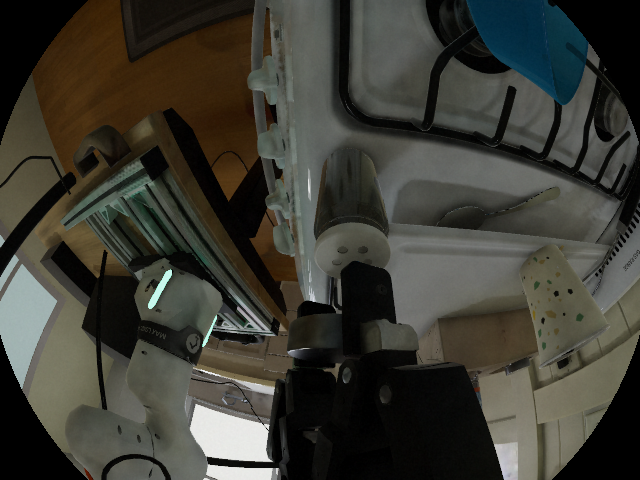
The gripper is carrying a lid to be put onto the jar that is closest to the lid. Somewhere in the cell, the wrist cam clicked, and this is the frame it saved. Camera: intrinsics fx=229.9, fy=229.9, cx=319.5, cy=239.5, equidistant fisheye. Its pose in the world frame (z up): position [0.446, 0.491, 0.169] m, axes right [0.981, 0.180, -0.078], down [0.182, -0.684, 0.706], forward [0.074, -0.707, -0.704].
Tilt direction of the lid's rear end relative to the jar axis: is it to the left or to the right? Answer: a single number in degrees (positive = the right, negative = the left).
0
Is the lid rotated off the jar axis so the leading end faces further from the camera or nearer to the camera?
Nearer
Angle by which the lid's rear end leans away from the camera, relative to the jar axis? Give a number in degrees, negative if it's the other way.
7
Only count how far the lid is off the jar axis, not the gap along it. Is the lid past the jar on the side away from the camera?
Yes
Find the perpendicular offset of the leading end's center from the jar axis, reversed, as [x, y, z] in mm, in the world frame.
[3.6, 13.9, 0.0]
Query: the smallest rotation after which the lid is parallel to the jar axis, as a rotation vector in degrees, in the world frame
[-6, -2, 0]
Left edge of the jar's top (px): (313, 259)
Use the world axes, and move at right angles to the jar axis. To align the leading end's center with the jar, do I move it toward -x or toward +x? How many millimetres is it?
3.6 mm +x
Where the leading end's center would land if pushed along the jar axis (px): (338, 274)
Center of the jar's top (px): (352, 259)
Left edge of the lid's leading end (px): (290, 326)
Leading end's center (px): (336, 328)
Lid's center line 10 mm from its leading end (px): (335, 349)
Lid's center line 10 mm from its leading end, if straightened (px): (335, 348)
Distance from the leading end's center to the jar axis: 14.4 mm
